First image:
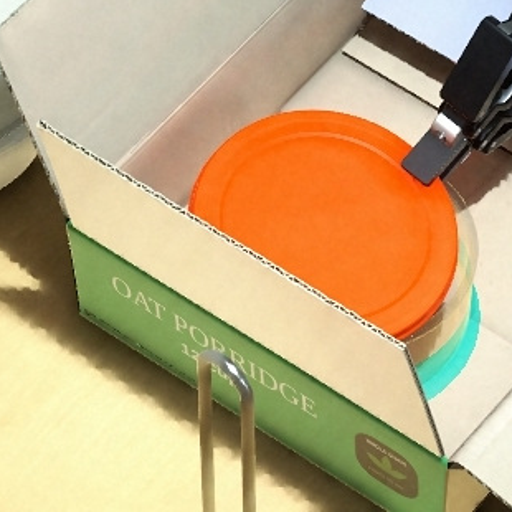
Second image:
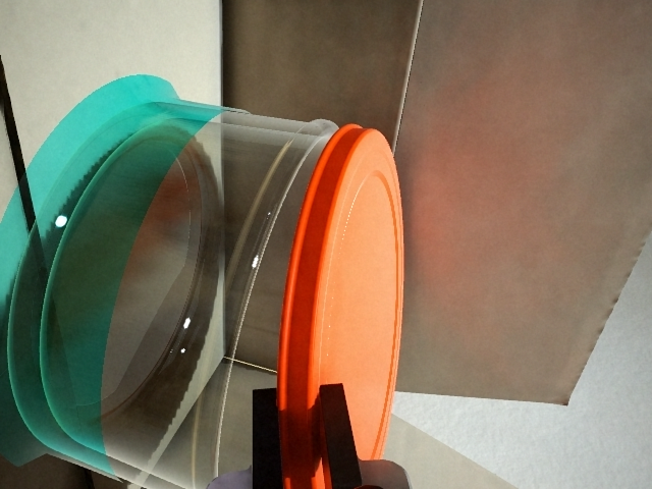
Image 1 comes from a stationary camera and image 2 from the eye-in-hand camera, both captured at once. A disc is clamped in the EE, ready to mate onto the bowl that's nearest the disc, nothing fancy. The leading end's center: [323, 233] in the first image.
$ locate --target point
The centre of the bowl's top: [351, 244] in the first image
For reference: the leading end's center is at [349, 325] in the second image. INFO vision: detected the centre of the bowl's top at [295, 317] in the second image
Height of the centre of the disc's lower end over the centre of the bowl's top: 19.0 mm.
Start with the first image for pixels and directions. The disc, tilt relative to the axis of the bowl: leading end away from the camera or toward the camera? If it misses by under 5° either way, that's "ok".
Away
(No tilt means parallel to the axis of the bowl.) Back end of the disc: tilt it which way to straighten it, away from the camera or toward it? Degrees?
Away from the camera, 7°
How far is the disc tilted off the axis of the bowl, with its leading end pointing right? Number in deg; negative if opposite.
-10
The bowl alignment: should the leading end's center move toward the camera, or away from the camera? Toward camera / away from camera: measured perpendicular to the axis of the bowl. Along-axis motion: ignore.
Away
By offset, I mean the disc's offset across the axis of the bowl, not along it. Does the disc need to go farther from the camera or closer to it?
Farther from the camera, by 6 mm.
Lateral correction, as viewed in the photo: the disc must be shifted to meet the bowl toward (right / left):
Right
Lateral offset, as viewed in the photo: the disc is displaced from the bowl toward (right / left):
Left
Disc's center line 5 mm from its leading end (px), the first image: [324, 228]
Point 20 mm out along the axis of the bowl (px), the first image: [351, 223]
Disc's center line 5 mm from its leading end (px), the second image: [361, 326]
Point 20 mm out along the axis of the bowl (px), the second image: [346, 331]
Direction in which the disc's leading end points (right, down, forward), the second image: [-0.96, -0.05, 0.29]
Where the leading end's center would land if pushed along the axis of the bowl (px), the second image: [304, 313]
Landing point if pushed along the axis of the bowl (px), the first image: [323, 252]
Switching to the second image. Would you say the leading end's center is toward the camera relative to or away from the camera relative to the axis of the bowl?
Away
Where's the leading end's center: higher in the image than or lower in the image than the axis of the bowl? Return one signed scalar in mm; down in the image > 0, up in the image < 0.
-3
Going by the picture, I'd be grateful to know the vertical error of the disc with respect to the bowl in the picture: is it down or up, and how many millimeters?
Up, 3 mm
